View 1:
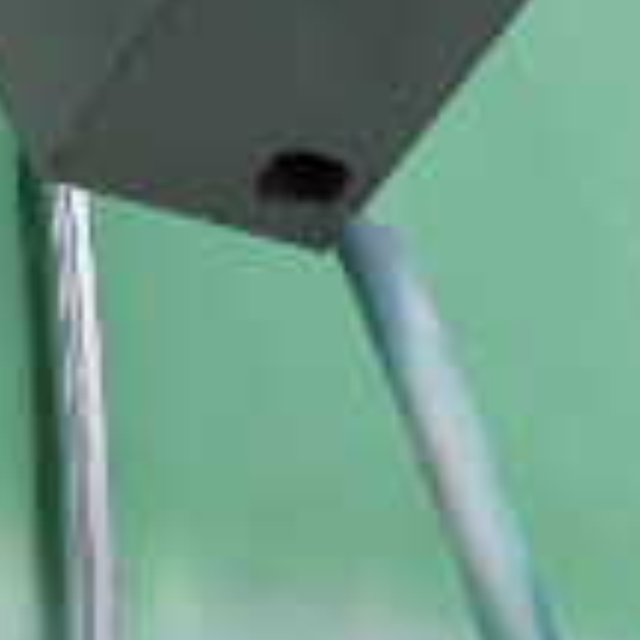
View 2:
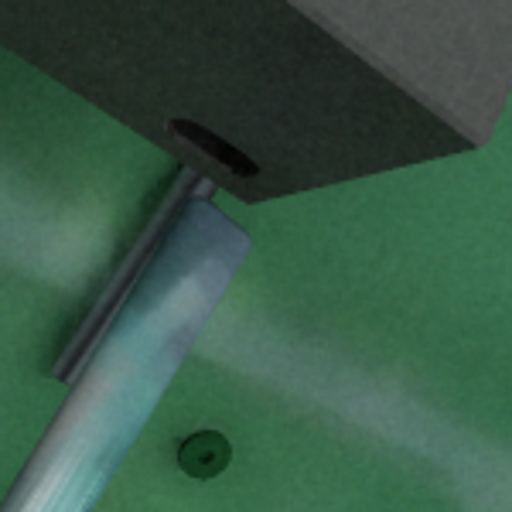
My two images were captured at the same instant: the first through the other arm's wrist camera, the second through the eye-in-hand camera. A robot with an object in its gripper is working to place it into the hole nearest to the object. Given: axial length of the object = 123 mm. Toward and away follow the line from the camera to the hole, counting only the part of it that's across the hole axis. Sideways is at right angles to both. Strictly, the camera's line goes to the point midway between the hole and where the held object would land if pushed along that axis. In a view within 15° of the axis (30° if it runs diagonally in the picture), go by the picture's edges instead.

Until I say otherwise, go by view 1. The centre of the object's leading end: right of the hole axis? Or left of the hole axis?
Right

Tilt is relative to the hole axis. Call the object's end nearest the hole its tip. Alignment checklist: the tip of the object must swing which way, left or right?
left

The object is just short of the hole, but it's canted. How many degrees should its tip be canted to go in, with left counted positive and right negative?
+6°

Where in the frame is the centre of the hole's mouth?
(302, 181)

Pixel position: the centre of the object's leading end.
(364, 233)

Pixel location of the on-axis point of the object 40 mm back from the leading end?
(508, 610)

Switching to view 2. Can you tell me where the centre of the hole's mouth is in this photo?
(211, 148)

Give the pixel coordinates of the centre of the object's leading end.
(222, 217)

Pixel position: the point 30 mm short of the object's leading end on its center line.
(76, 457)

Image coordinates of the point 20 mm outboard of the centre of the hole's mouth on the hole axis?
(137, 319)

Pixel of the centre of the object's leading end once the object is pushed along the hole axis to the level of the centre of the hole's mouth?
(244, 165)

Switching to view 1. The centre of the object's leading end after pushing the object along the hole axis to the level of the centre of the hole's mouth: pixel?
(334, 181)
